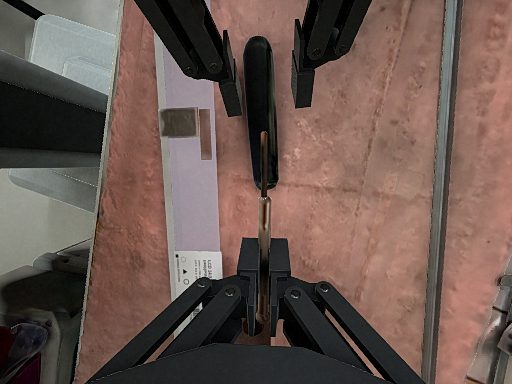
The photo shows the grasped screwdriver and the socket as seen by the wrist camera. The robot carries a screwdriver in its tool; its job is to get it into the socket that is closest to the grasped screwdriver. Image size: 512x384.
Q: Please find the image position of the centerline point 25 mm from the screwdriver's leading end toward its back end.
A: (264,281)

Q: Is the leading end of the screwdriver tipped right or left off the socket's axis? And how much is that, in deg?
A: 4° left

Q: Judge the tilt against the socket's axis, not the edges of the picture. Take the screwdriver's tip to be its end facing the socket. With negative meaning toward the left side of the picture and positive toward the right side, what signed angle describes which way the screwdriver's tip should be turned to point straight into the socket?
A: +4°

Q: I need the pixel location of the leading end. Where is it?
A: (263,317)

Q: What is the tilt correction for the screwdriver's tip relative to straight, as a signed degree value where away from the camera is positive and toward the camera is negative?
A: -3°

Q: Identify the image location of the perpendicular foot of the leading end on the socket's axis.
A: (252,317)

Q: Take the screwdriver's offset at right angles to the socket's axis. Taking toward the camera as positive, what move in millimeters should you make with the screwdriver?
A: -1 mm

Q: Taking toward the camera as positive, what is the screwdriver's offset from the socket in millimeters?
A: 1 mm

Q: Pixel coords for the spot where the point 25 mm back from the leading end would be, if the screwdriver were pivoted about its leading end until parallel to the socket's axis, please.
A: (260,279)

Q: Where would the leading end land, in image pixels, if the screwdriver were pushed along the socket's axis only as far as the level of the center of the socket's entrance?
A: (264,325)

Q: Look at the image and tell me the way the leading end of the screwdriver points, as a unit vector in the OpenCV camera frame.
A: [0.01, 0.90, 0.43]

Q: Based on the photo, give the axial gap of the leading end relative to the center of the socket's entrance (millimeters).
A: 6

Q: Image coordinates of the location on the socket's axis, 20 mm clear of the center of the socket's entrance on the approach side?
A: (249,296)

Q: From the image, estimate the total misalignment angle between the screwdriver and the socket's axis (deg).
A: 5
